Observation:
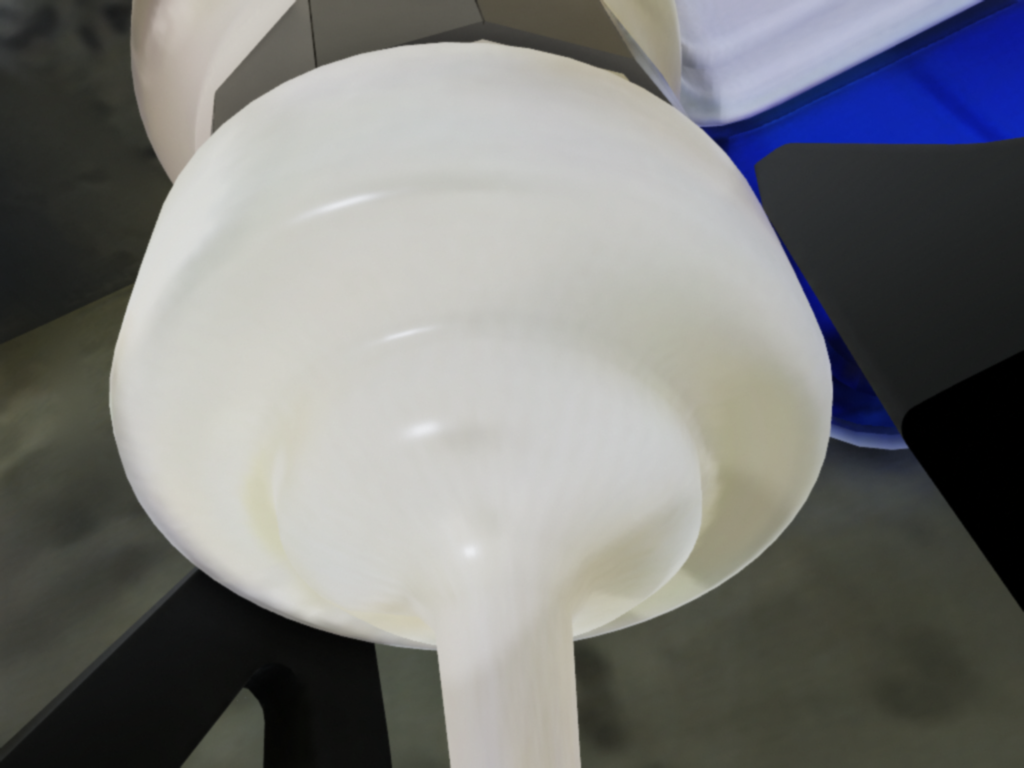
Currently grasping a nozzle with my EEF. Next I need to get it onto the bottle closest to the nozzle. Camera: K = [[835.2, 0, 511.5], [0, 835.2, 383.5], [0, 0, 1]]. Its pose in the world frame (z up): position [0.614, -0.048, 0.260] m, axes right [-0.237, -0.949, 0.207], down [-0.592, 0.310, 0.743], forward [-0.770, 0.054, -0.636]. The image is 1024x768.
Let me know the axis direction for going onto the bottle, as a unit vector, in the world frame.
[0.00, 0.00, -1.00]
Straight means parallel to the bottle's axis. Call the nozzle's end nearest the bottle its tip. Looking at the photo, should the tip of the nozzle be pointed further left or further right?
It should be pointed further left.
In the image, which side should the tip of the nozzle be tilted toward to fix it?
Left
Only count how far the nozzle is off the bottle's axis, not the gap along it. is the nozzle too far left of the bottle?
yes
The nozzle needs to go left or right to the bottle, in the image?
Right
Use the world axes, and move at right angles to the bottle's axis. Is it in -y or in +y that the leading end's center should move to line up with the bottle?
-y
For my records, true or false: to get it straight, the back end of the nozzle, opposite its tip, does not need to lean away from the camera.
False
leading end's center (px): (479, 337)
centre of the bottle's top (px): (470, 276)
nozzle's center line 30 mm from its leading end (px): (506, 634)
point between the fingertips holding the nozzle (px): (522, 409)
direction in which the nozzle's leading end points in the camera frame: [-0.09, -0.69, 0.72]
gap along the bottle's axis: 8.3 mm
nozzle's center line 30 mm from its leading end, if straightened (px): (558, 647)
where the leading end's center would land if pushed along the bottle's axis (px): (463, 277)
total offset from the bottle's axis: 0.7 mm
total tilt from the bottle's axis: 9°
